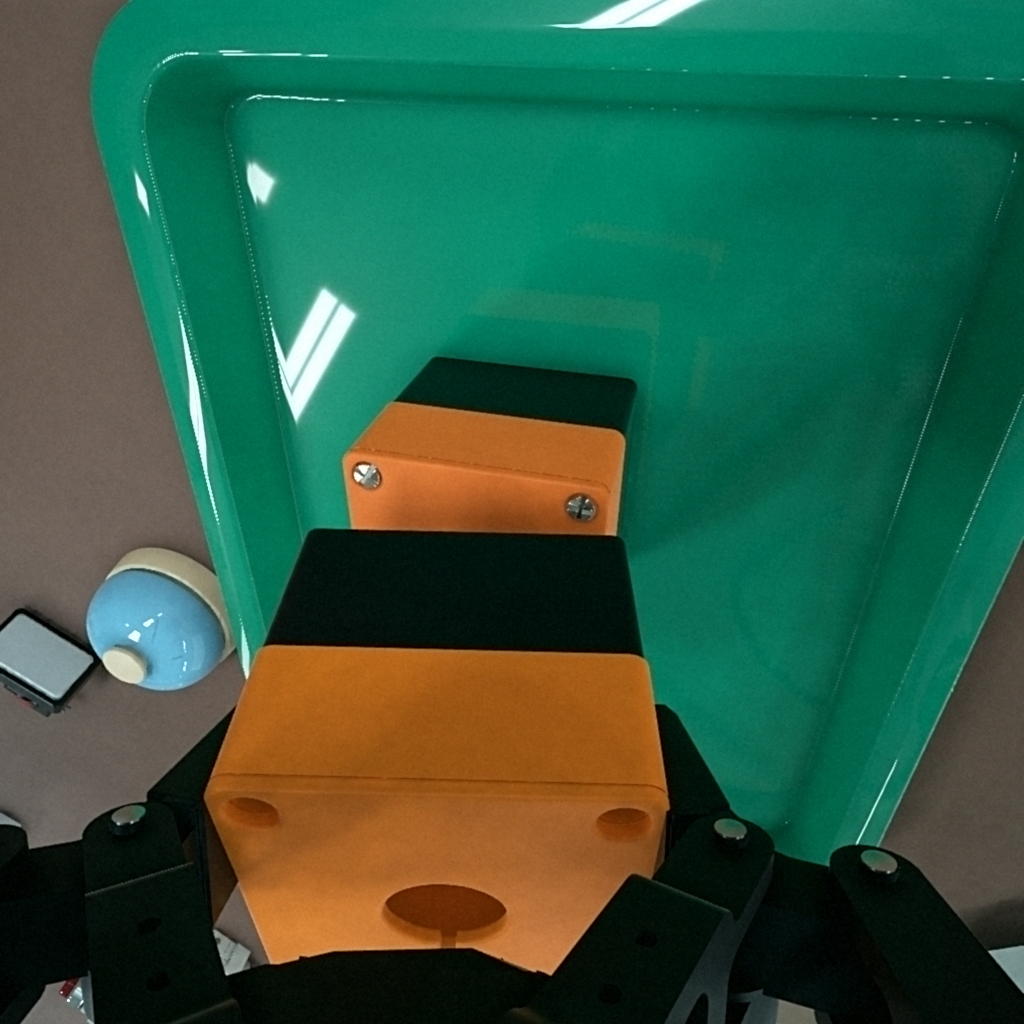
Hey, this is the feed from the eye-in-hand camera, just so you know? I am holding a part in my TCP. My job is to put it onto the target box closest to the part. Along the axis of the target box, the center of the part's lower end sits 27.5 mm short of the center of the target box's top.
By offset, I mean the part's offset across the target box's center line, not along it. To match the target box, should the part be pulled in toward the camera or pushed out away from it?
Pushed out
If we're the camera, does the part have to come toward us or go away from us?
away from us
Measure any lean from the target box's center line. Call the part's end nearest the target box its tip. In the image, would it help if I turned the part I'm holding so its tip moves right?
Yes
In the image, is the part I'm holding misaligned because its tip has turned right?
No
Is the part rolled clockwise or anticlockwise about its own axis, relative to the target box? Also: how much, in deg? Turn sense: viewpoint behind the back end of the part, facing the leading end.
clockwise, 1°
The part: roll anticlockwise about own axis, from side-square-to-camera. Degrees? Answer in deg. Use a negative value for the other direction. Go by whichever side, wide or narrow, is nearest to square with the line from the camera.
5
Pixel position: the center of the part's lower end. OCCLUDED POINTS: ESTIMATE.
[468, 648]
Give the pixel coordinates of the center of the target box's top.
[473, 586]
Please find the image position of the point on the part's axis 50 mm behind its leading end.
[452, 839]
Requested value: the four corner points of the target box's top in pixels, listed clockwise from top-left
[338, 449], [610, 488], [591, 706], [368, 662]
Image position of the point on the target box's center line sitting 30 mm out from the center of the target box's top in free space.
[438, 662]
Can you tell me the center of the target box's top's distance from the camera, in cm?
22.1 cm
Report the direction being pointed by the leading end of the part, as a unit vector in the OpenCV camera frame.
[0.02, -0.61, 0.79]
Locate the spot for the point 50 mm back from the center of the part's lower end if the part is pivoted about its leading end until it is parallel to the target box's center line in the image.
[394, 824]
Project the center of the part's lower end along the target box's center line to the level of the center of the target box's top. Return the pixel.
[498, 579]
